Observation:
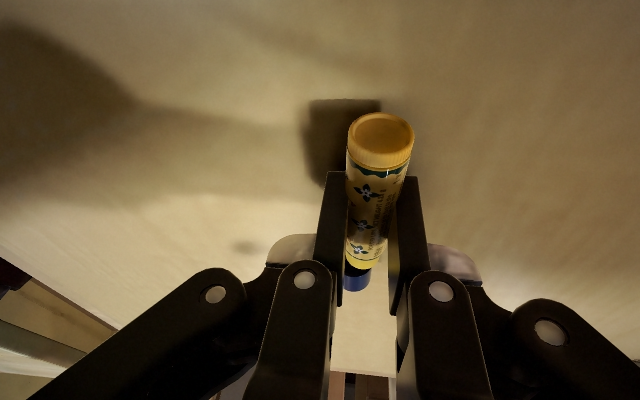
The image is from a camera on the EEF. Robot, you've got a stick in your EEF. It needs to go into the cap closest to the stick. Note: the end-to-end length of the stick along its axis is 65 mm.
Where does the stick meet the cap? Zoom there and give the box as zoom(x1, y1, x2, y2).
zoom(260, 140, 430, 310)
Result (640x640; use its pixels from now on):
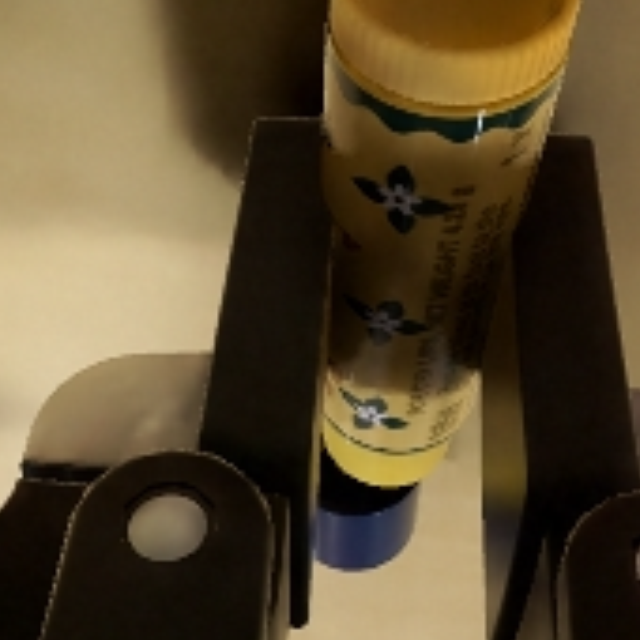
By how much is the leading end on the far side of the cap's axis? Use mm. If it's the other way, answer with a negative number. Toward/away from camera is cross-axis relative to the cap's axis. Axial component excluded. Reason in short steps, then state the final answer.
Leading end at [384, 434], cap at [352, 451]
Gap along the axis ≈ 4.3 mm
Pushed straight in, it lands at [383, 454]
Its miss has a component of 1.9 px toward the camera
Scale that way ≈ 7.93 px/mm
Offset = 1.9 / 7.93 = 0.2 mm
=> -0.2
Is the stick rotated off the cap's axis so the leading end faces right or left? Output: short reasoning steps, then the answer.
Leading end at [384, 434]
50 mm back along its center line: [431, 127]
If it were straight, that would be at [406, 88]
The difference has a component of 26.4 px right
At about 13.54 px/mm, that's 26.4 / 13.54 = 1.9 mm
Its tail end leans asin(1.9 / 50) = 2° that way, so its leading end points left
=> Left
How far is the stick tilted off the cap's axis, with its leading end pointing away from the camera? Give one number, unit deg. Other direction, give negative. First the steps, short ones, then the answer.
If it were straight, the stick would be seen about 31° from end-on
It's seen about 27° from end-on
Its tail end leans 31 - 27 = 4° toward the camera, so its leading end points away from the camera
=> 4
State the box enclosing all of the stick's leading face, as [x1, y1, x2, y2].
[322, 379, 447, 492]
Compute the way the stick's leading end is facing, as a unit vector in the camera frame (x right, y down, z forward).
[0.04, 0.59, 0.80]
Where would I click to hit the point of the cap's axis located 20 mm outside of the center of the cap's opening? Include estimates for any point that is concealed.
[354, 345]
